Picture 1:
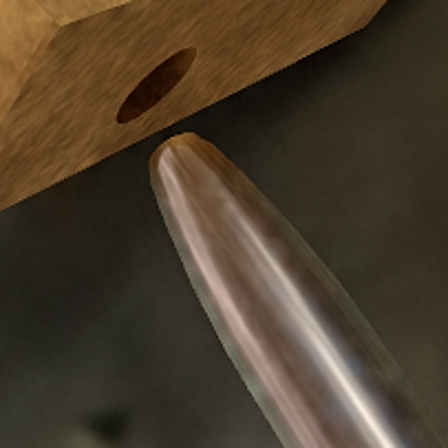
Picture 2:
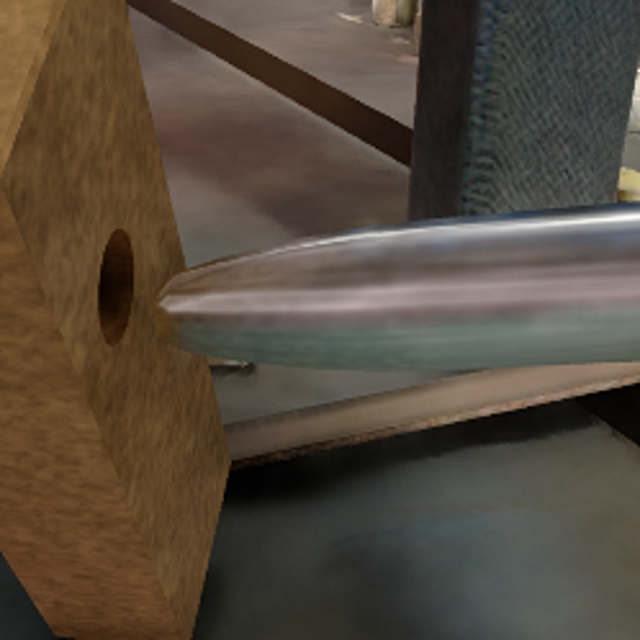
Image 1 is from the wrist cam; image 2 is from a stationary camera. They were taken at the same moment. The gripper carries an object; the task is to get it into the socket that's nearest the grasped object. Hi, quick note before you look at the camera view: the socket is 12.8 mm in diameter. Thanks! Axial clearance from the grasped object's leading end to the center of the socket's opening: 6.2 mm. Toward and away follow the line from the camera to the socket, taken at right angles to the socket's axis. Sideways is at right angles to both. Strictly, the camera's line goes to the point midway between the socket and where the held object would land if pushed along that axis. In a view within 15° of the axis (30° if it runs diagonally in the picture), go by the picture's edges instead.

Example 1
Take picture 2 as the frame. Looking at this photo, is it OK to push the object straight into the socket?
No. Tilt the object's rear end 8 degrees toward the bottom of the picture and 12 degrees to the far side, pivoting on its leading end. Move the object 2.2 mm toward the top of the picture and 3.3 mm to the far side. Then push it straight in.

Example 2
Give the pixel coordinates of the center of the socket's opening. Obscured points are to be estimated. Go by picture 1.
[156, 86]

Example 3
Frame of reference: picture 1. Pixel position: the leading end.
[170, 146]

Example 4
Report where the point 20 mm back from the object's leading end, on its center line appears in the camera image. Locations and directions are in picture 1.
[262, 287]

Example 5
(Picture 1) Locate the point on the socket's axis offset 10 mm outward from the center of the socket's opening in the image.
[214, 146]

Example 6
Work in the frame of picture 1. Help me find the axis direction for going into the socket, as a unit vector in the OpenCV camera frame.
[-0.63, -0.70, 0.34]

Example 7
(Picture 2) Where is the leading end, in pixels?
[162, 312]

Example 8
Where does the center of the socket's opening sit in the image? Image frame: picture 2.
[117, 287]

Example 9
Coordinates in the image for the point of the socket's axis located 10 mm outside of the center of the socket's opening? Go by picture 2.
[206, 296]

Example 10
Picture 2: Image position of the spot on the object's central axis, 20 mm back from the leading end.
[341, 303]

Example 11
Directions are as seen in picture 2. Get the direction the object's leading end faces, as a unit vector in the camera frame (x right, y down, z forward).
[-0.93, 0.00, 0.37]

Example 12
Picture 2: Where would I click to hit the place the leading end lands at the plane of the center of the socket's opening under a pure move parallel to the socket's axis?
[106, 307]

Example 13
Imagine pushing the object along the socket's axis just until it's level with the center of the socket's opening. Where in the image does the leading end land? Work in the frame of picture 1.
[135, 109]

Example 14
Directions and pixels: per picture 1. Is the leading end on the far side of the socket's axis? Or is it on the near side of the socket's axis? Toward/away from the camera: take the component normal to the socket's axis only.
Far side

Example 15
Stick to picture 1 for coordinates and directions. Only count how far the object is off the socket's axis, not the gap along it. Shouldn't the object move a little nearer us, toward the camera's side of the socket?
Yes

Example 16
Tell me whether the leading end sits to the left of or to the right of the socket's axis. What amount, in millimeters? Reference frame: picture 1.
3.8 mm left

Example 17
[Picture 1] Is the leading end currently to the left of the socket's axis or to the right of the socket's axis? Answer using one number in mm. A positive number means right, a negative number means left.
-3.8

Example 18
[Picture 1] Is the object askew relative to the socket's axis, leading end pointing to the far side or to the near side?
Far side

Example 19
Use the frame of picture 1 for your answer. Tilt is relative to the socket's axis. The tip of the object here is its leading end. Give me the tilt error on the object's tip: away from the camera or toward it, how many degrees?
Away from the camera, 11°
